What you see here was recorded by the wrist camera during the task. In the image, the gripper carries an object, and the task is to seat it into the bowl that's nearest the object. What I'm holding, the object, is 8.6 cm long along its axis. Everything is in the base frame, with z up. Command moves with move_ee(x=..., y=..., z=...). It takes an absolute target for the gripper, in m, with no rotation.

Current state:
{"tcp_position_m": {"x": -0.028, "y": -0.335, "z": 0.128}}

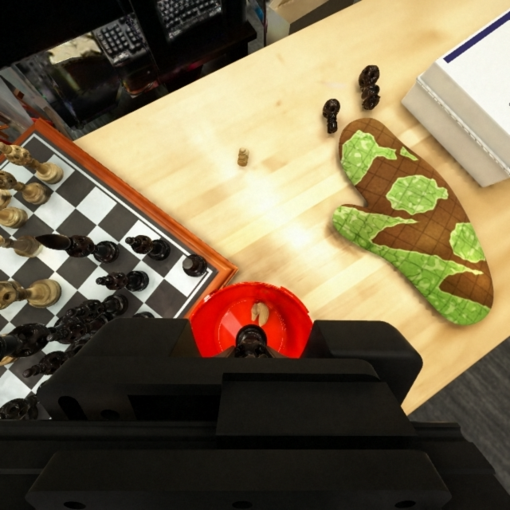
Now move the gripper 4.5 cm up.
move_ee(x=-0.028, y=-0.335, z=0.173)
